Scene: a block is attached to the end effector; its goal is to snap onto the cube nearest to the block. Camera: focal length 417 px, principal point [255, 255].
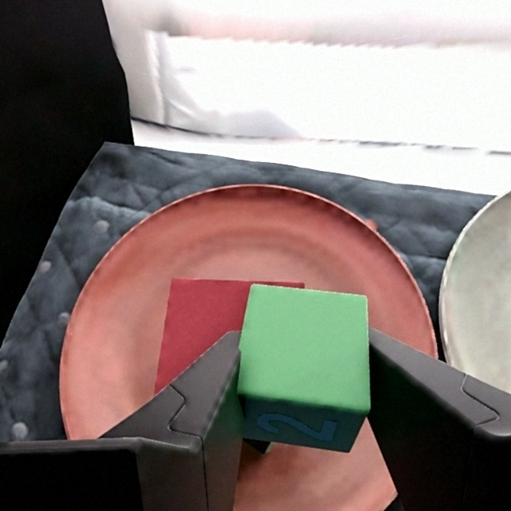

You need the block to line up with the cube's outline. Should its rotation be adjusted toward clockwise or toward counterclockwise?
It should be adjusted toward counterclockwise.
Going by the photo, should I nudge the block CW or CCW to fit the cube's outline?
Nudge it 3.9° CCW.
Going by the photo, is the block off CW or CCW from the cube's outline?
It's off 3.9° CW.
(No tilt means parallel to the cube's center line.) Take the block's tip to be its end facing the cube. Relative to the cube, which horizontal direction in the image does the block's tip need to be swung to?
Right
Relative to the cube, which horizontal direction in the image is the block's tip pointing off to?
Left
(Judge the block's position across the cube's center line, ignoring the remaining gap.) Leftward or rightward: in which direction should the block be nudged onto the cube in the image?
Leftward
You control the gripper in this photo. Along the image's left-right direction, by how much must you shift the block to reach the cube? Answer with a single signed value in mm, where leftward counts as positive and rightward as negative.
+22.1 mm
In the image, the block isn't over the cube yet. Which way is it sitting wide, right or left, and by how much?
Right, 22.1 mm
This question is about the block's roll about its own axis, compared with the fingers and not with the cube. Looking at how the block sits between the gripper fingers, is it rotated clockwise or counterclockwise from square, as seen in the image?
Clockwise
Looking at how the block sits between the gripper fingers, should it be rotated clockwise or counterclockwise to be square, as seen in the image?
Counterclockwise
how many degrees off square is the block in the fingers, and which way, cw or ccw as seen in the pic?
10.2° cw
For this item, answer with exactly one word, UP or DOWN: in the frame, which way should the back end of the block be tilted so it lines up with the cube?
DOWN
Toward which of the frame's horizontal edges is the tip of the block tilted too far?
Toward the bottom edge
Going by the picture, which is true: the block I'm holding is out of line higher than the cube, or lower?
lower
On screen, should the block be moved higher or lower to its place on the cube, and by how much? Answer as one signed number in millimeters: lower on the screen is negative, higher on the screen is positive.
+16.9 mm
